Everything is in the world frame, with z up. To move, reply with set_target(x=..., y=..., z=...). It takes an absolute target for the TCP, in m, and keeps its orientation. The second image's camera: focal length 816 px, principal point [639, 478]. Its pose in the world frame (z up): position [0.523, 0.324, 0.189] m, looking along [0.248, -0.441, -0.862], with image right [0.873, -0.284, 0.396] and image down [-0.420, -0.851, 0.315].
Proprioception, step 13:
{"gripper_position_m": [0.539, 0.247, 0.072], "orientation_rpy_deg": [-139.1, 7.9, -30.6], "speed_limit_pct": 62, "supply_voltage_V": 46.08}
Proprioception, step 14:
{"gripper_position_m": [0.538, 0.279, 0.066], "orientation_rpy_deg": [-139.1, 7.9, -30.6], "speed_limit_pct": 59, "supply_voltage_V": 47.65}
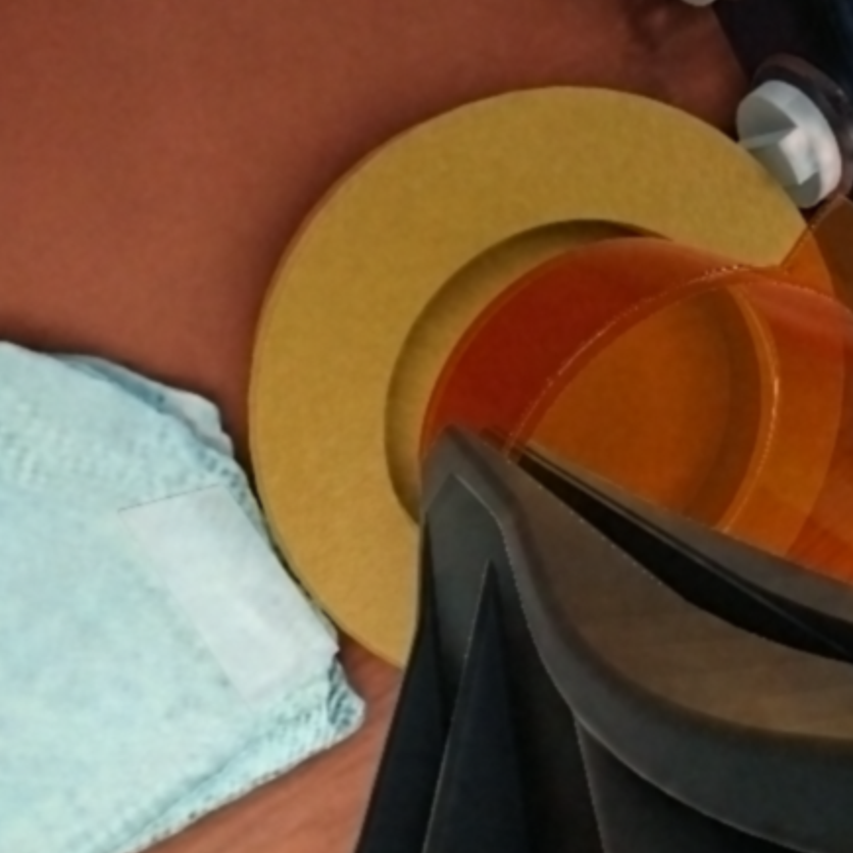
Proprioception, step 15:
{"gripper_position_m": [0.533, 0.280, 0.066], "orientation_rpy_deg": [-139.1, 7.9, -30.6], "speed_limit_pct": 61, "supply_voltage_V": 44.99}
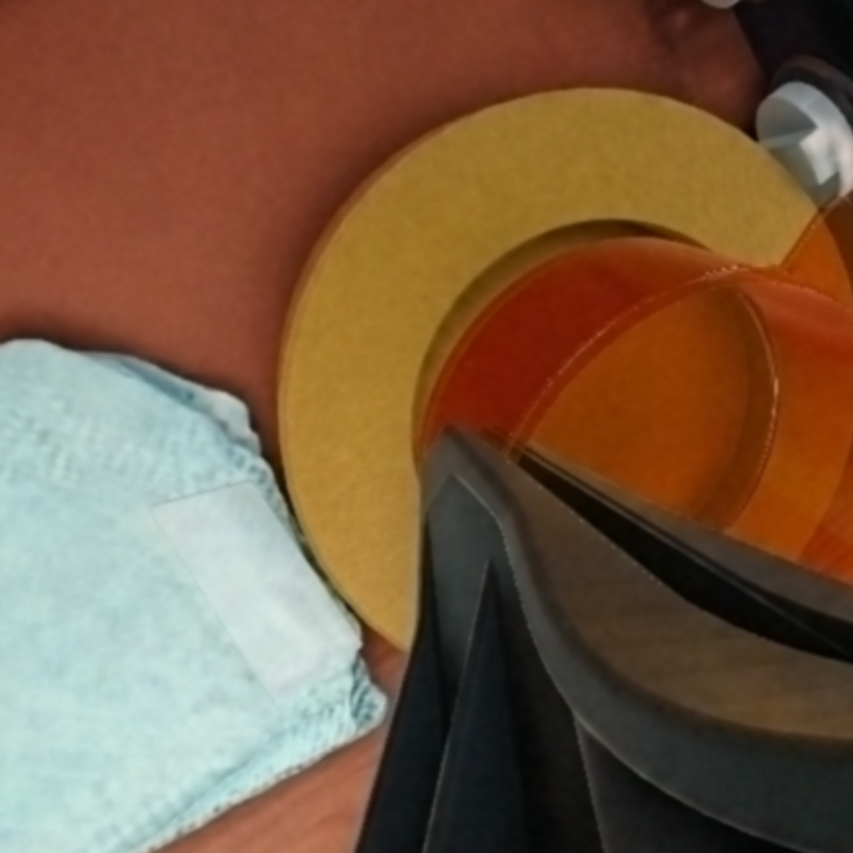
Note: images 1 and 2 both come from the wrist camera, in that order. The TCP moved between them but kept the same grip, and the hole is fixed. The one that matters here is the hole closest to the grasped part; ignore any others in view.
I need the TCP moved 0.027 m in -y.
set_target(x=0.533, y=0.253, z=0.066)
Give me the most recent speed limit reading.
61%
